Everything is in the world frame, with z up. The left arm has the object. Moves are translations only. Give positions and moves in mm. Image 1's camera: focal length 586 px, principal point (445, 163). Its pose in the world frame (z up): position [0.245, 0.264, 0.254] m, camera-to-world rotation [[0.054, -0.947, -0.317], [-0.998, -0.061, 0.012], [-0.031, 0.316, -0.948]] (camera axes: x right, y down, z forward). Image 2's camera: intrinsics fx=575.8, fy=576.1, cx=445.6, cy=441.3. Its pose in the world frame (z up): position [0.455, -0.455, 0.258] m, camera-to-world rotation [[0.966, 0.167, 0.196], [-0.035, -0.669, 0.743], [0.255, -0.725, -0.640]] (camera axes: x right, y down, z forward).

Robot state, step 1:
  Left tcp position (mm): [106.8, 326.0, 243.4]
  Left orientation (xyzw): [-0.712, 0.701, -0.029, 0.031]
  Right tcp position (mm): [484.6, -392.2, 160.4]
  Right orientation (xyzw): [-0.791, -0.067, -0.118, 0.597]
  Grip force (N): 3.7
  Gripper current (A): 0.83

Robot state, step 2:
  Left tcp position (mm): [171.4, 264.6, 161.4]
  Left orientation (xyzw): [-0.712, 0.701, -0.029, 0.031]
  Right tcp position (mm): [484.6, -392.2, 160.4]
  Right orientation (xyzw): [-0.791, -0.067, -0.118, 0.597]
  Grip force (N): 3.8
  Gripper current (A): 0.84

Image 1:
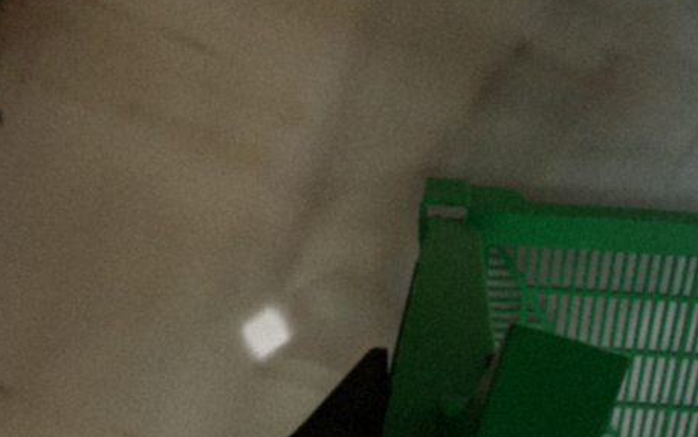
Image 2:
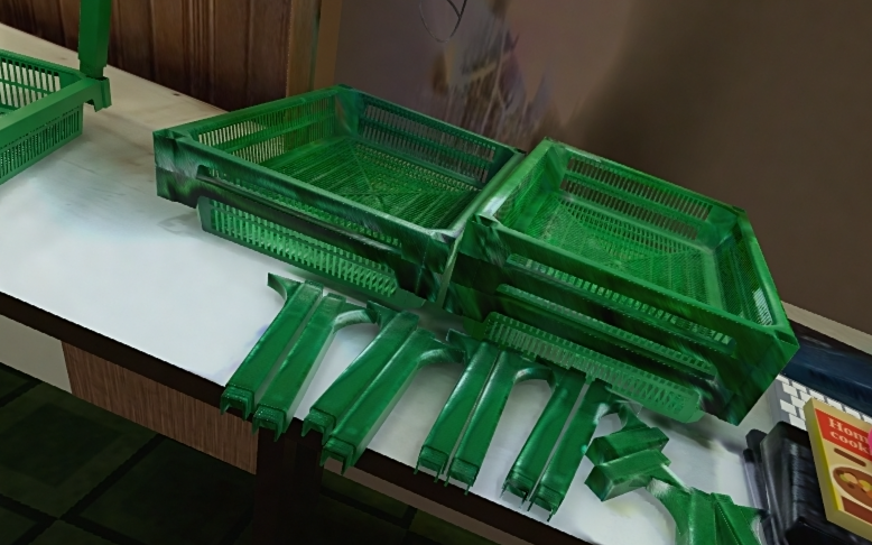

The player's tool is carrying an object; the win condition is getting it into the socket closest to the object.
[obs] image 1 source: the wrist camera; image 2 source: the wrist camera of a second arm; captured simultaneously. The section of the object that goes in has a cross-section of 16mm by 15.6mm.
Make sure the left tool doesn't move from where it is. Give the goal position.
[171.4, 264.6, 161.4]

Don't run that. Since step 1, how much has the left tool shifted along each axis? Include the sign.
[64.6, -61.4, -82.0]
